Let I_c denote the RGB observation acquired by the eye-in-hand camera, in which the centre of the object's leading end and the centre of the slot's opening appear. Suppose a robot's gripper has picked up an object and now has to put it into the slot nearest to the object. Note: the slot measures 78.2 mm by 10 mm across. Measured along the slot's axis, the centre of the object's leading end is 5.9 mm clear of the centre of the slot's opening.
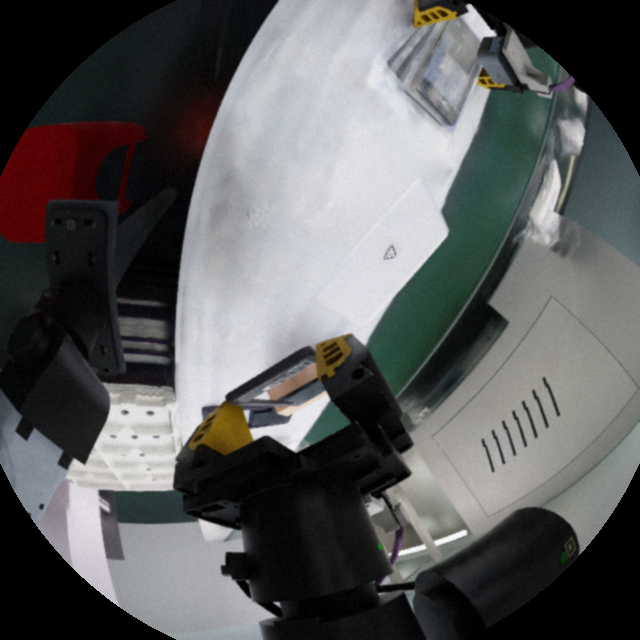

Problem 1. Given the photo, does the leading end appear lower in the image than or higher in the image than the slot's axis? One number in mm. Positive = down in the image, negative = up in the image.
5.3

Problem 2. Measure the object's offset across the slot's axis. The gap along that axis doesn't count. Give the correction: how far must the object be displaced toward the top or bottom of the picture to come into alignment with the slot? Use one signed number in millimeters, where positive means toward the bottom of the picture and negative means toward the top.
-5.3 mm

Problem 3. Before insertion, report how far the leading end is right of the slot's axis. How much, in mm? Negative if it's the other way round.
21.1

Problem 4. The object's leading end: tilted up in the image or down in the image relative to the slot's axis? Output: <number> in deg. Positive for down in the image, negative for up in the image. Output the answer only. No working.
-7.7

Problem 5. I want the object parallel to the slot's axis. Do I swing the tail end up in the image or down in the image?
Up

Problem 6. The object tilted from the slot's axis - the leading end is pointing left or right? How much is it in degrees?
2.7 deg right
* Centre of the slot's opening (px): [307, 387]
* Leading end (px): [321, 390]
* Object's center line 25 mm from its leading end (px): [316, 389]
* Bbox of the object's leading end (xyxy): [298, 374, 346, 405]
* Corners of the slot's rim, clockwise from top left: [280, 398], [330, 370], [334, 376], [283, 404]
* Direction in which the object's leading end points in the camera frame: [0.25, 0.33, 0.91]
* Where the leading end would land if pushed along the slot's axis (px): [322, 391]
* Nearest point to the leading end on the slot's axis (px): [305, 386]
